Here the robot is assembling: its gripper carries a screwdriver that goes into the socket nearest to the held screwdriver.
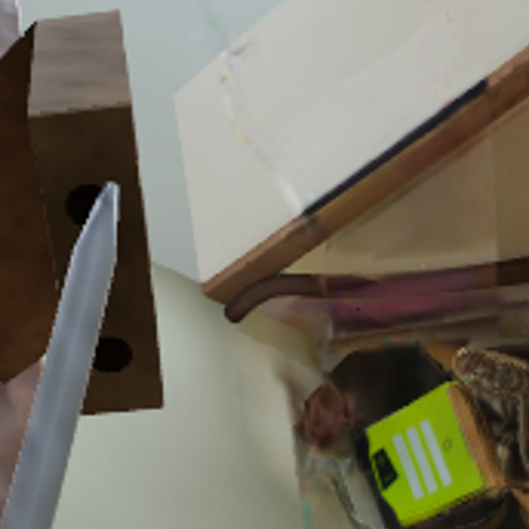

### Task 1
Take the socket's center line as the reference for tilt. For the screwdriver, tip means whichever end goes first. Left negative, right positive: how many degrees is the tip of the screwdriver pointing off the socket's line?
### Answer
13°
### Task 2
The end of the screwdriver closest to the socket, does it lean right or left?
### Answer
It leans right.
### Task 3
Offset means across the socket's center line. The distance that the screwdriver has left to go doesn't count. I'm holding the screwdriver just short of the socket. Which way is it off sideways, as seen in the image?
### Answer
Right.
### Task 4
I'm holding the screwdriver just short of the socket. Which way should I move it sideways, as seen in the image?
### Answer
Left.
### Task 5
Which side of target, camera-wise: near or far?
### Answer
Near.
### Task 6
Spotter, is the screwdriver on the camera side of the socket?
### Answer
Yes
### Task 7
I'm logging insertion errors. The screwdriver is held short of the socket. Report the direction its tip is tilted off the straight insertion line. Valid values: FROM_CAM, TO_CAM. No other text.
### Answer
TO_CAM
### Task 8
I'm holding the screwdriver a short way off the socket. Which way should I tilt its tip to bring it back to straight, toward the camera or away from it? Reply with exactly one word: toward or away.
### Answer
away
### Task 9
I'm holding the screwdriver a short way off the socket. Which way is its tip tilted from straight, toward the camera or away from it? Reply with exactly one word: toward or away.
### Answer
toward
